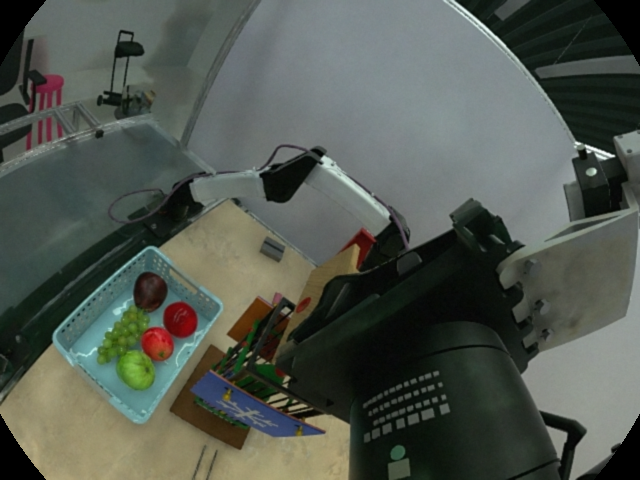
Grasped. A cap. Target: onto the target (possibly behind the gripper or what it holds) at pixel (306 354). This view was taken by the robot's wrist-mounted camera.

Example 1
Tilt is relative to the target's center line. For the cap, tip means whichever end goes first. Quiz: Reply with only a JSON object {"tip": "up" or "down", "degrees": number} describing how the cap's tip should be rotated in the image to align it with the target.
{"tip": "down", "degrees": 9}

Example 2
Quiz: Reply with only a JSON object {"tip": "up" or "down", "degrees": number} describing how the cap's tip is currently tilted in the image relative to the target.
{"tip": "up", "degrees": 9}

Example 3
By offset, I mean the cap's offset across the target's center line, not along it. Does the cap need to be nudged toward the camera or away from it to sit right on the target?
Toward it

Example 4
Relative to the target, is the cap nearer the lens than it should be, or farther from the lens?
Farther

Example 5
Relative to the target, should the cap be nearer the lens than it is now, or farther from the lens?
Nearer

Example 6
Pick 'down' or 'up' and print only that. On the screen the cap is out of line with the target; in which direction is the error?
down

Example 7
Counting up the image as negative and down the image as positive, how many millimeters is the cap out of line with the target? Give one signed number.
+6.9 mm

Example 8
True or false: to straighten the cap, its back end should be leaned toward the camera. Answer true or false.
true
